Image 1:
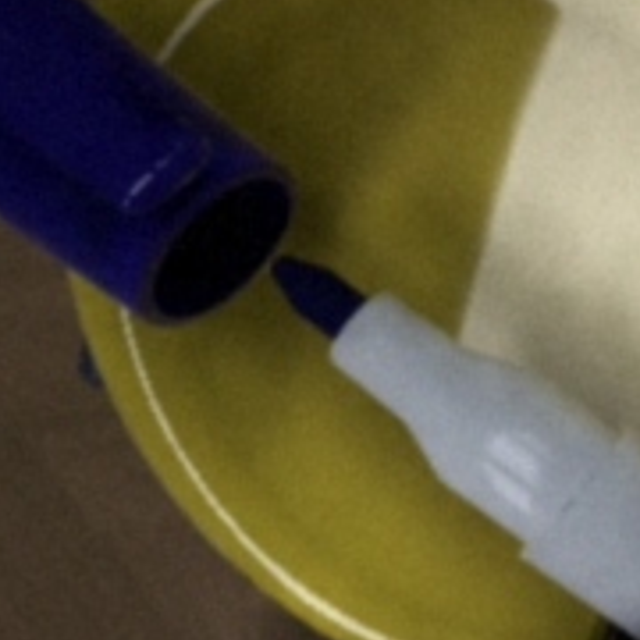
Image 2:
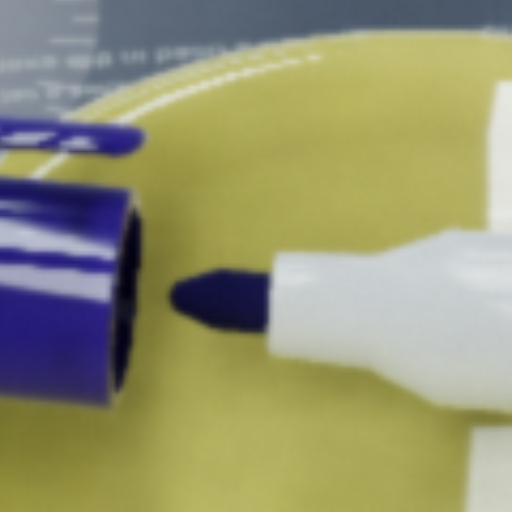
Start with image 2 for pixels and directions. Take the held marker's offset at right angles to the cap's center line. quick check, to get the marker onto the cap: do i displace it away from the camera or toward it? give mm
toward the camera, 1.5 mm
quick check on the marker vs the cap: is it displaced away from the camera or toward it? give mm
away from the camera, 1.5 mm
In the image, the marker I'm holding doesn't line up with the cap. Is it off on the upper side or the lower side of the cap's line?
upper
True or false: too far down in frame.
False
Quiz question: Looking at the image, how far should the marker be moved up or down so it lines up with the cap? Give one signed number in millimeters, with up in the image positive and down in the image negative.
-0.6 mm
